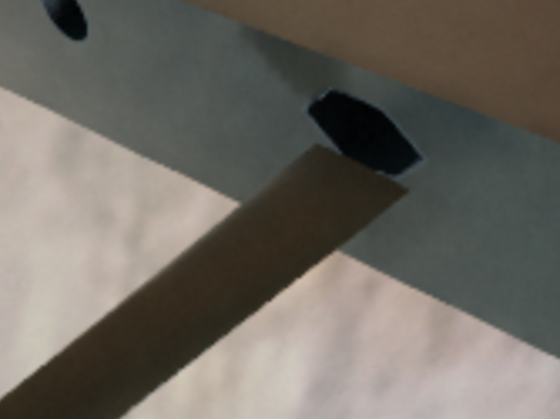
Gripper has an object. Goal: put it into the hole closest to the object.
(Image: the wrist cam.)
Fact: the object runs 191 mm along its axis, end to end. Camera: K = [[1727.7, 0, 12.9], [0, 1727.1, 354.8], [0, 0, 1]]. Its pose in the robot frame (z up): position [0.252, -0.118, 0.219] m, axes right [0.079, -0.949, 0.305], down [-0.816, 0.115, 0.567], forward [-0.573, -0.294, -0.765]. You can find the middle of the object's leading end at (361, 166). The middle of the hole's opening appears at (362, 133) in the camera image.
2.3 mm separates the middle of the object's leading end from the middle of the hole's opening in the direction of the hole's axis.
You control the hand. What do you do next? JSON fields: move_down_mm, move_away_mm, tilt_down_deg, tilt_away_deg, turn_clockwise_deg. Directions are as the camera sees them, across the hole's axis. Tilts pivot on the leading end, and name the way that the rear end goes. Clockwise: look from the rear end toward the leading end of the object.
{"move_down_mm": -2.5, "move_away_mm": 0.1, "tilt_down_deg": -1, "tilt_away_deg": -5, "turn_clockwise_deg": 0}

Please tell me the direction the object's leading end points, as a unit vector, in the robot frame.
[0.42, -0.86, -0.28]

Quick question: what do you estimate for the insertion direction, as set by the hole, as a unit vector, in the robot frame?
[0.36, -0.87, -0.33]
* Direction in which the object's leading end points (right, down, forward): [0.77, -0.60, 0.22]
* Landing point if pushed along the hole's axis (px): (378, 153)
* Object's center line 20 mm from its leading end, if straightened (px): (211, 284)
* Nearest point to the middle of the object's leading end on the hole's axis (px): (345, 146)
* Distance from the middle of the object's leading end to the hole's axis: 2 mm
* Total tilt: 5°
